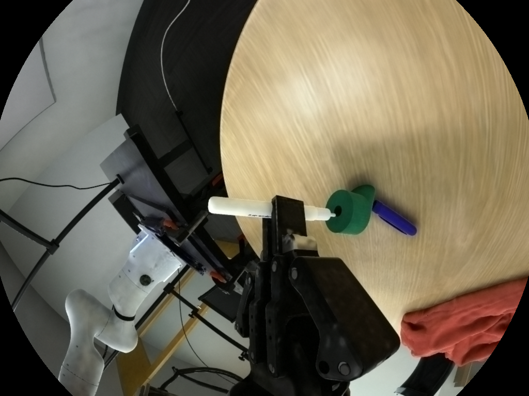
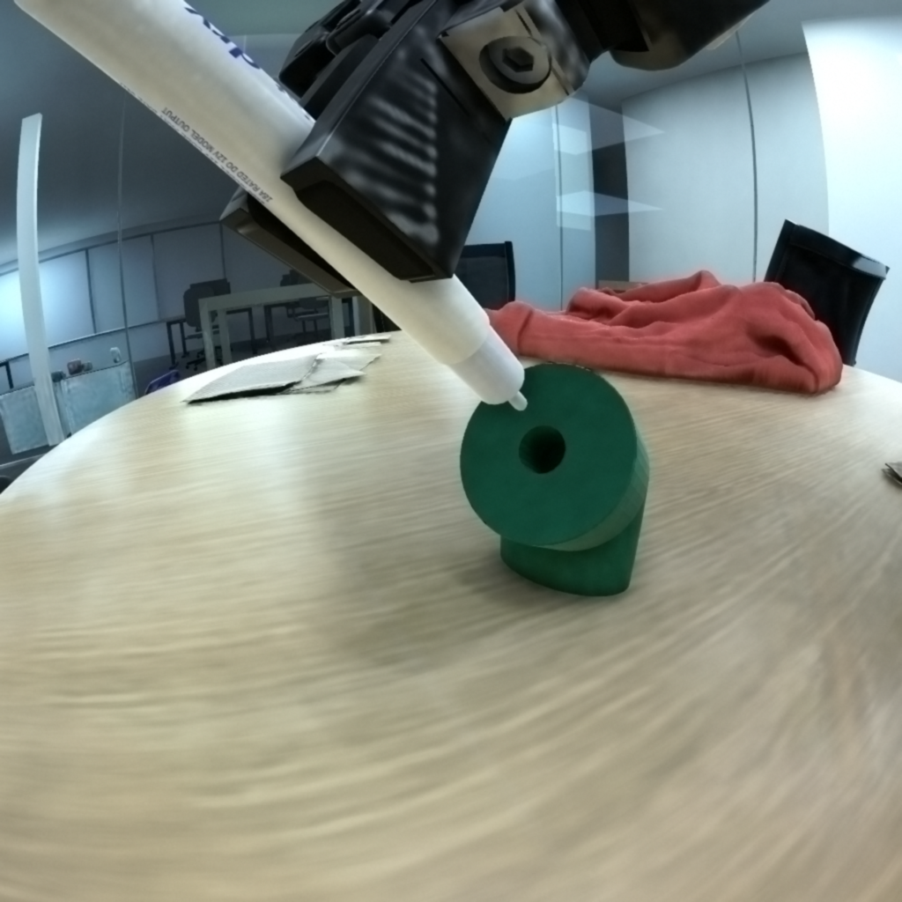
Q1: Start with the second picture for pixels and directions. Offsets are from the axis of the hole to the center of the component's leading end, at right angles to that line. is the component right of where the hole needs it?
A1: no

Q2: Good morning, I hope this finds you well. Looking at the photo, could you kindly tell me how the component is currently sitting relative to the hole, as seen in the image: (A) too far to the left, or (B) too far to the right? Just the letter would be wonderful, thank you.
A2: A

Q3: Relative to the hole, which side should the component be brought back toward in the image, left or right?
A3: Right

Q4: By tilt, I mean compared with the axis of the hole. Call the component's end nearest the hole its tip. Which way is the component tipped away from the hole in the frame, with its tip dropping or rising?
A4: dropping

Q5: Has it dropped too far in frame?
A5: No

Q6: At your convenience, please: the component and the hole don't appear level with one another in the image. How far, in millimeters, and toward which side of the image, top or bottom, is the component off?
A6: Toward the top, 7.0 mm
